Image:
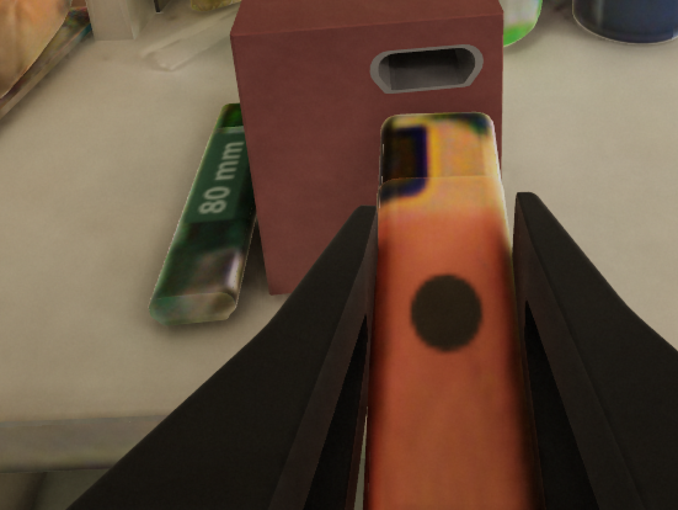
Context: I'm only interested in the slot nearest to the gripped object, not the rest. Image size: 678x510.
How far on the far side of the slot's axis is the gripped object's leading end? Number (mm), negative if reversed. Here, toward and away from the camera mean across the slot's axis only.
-4
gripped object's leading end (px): (437, 126)
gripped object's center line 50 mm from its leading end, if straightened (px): (485, 380)
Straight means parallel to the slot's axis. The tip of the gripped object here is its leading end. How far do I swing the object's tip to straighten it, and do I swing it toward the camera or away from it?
14°, away from the camera
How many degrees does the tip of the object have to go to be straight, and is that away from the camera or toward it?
14°, away from the camera
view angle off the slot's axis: 34°
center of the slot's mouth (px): (427, 69)
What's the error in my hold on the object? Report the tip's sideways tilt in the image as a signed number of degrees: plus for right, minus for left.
7°
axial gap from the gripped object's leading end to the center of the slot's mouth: 26 mm
